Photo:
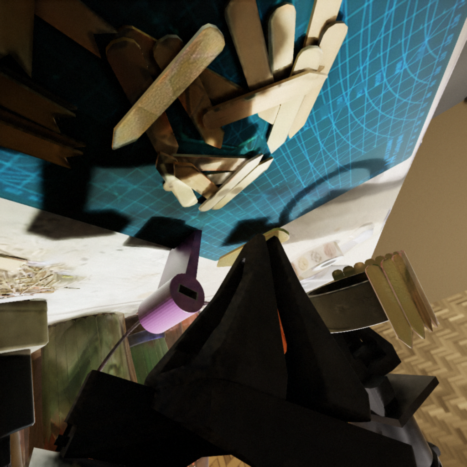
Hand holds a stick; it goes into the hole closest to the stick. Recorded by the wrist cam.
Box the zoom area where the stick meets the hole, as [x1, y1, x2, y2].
[160, 240, 260, 340]
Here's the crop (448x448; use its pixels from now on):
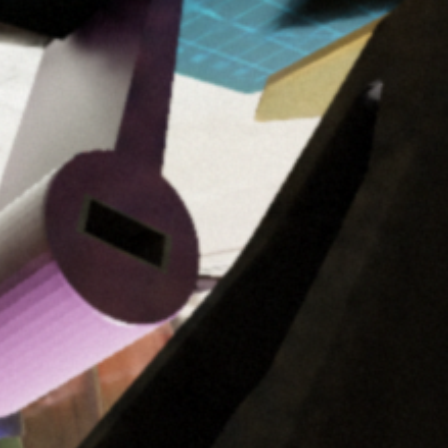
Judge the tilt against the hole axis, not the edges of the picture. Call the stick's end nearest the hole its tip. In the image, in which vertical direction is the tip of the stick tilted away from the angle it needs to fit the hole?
Up
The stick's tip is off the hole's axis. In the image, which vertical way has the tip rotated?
Up
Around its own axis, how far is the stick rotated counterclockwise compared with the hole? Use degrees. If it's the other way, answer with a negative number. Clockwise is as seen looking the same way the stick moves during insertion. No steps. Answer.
+2
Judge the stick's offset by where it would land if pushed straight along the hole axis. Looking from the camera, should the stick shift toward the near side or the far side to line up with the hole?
Near side
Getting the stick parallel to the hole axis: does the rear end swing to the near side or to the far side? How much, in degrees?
11° to the far side
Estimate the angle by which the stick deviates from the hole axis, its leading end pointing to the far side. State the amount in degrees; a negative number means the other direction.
+11
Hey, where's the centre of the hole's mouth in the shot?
(126,234)
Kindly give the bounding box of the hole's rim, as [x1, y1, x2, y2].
[84, 199, 165, 268]
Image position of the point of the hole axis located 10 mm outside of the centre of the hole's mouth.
(165,207)
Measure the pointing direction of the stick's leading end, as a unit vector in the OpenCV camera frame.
[-0.63, 0.37, 0.68]
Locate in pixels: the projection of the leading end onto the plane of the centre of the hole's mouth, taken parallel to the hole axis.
(129,205)
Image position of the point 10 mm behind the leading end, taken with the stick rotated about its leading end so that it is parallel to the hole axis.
(304,83)
